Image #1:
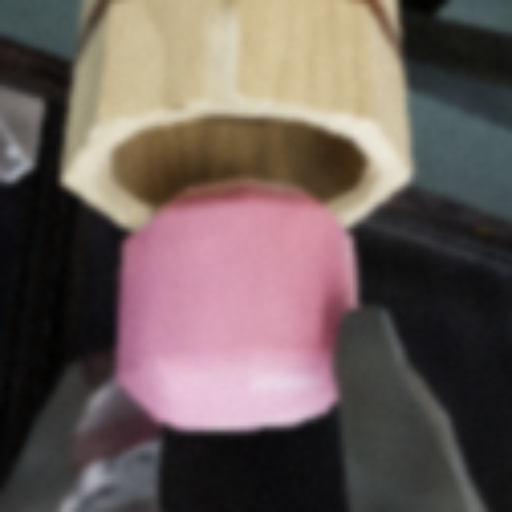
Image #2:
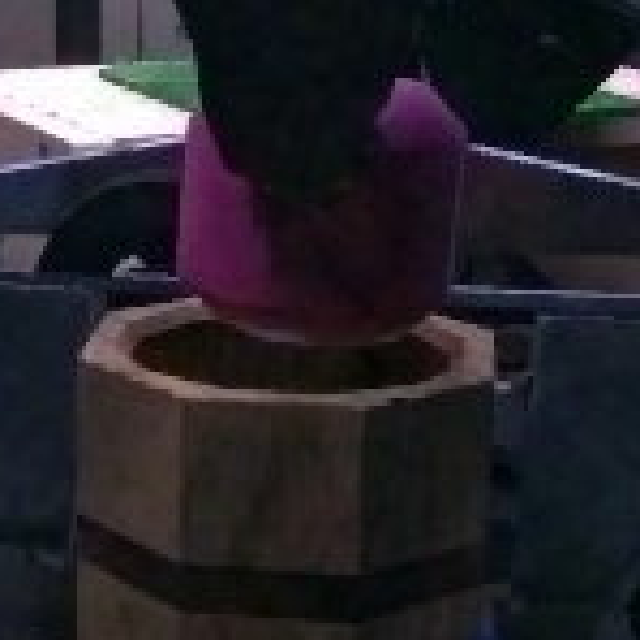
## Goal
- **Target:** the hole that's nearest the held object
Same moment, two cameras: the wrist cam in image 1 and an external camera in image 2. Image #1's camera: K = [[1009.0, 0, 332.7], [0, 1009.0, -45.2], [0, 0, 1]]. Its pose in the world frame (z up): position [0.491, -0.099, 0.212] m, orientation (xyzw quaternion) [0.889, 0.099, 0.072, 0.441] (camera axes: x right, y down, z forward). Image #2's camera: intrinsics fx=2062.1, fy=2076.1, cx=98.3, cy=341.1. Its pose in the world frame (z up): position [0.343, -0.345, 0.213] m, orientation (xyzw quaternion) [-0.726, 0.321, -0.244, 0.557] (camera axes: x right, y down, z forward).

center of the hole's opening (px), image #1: [238, 180]
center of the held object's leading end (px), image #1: [239, 206]
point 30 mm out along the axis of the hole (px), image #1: [234, 431]
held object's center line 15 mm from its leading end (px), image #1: [241, 326]
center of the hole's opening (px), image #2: [292, 344]
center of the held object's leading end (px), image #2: [311, 321]
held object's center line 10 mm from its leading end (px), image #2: [319, 226]
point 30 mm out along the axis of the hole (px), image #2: [299, 55]
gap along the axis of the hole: 2.7 mm
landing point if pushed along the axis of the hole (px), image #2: [310, 346]
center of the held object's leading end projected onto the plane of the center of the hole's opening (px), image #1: [239, 187]
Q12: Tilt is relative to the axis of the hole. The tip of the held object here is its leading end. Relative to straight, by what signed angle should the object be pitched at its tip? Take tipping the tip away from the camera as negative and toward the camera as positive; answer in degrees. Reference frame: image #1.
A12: -3°
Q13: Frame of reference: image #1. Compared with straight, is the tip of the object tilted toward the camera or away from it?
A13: The tip is tilted 3° toward the camera.
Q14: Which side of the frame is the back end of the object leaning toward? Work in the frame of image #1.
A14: Right
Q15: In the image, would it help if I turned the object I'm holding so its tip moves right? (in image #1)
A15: Yes
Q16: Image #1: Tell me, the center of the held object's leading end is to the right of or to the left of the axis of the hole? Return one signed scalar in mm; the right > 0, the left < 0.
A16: +0.2
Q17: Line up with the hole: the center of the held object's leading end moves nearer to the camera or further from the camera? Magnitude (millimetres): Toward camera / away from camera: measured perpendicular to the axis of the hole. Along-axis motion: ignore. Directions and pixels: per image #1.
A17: 2.0 mm nearer
